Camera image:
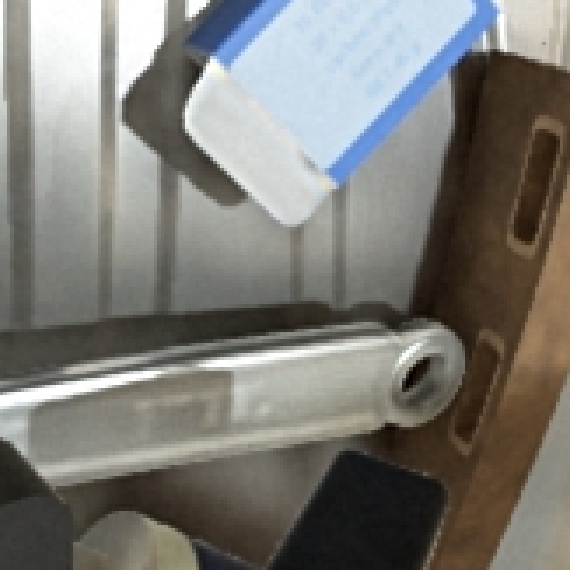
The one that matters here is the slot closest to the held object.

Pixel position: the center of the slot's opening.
[475, 392]
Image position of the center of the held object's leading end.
[456, 367]
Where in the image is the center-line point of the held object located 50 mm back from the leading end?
[302, 391]
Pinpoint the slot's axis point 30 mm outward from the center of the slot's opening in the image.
[384, 393]
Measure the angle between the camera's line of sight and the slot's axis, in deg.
50.7 degrees
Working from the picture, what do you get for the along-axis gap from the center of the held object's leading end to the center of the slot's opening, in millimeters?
2 mm
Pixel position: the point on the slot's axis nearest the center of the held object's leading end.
[470, 392]
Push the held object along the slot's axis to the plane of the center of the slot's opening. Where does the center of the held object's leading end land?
[461, 367]
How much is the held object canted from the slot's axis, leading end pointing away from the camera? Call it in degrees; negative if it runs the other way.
1.7
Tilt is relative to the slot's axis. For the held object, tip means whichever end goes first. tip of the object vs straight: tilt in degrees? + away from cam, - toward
+1.7°
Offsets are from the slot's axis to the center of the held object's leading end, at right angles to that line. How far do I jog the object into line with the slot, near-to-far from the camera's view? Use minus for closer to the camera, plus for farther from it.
-6 mm
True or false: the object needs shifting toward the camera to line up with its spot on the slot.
True
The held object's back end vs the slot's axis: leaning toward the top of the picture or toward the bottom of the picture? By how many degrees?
down, 6.6 degrees
